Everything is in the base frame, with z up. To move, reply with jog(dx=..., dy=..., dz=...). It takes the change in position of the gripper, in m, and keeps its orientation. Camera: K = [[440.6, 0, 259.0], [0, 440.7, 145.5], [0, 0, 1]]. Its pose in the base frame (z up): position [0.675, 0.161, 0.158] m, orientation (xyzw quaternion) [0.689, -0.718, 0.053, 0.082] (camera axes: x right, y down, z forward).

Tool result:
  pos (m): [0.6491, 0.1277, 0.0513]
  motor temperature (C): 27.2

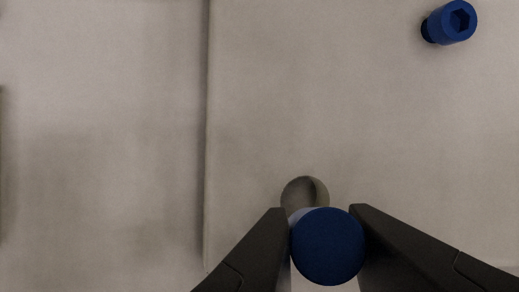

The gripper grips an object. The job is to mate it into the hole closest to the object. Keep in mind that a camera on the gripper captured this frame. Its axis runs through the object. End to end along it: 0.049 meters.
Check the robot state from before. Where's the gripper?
[0.6491, 0.1277, 0.0513]

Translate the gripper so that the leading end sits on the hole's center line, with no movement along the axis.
jog(dx=0.0090, dy=-0.0007, dz=0.0000)

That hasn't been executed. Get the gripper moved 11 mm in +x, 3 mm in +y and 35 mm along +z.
jog(dx=0.0110, dy=0.0030, dz=0.0350)
